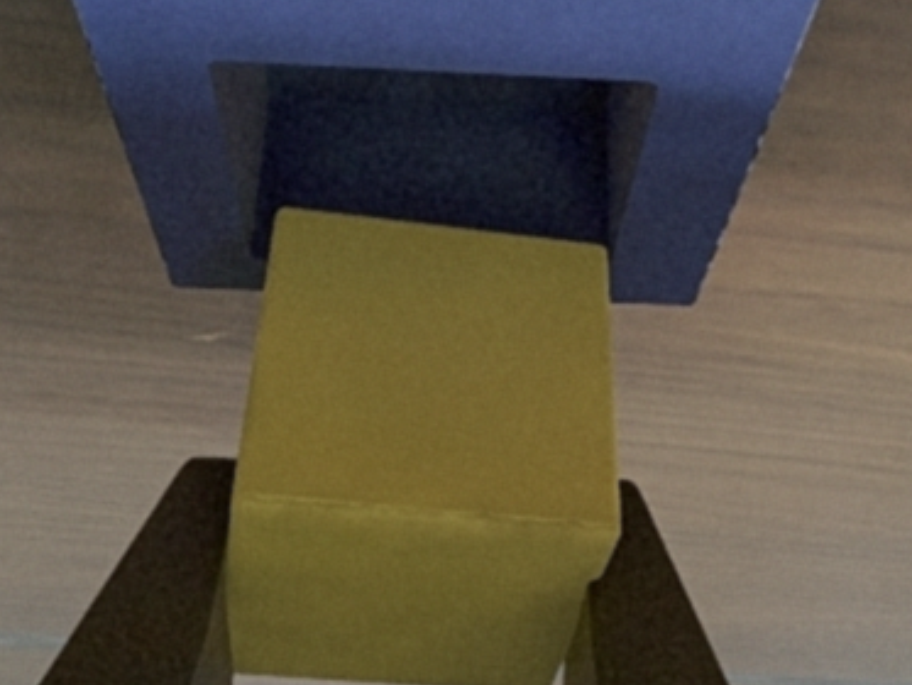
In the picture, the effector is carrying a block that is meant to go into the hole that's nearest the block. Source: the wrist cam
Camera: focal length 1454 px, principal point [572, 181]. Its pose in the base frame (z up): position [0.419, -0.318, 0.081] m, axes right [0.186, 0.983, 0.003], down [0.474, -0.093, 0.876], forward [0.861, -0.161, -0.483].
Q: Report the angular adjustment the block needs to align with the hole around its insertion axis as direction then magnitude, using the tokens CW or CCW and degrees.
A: CCW 7
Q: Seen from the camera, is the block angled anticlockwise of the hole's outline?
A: No
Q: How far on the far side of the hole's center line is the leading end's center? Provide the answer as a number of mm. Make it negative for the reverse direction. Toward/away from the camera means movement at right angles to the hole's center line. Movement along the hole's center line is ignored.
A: 17
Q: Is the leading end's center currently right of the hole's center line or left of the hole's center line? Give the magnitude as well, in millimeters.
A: 0 mm
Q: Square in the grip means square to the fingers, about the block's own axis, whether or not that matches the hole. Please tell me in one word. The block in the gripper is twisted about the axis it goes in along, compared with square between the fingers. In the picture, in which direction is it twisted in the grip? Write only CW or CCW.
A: CW
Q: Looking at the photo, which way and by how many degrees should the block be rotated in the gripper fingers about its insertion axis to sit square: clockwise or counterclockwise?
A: counterclockwise, 5°
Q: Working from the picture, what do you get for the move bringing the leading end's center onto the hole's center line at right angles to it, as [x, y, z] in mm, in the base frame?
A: [-16.6, 5.2, 0.0]
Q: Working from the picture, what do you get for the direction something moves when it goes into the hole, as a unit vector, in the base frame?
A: [0.00, 0.00, -1.00]
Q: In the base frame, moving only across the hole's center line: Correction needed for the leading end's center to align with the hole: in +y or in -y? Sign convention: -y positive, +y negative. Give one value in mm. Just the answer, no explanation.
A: -5
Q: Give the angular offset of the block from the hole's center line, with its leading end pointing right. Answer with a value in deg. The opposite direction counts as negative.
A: 0
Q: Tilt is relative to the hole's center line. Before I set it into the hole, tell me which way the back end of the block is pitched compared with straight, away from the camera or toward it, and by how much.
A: Toward the camera by 14°
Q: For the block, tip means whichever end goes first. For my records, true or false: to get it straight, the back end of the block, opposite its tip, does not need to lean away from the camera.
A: False
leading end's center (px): [424, 323]
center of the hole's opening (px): [433, 180]
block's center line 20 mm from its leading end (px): [410, 549]
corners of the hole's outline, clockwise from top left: [206, 60], [660, 82], [608, 272], [251, 259]
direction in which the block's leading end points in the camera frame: [-0.02, -0.73, 0.69]
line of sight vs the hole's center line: 61°
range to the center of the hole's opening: 10.3 cm
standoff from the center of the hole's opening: 3 mm
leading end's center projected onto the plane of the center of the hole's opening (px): [426, 283]
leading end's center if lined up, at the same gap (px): [431, 223]
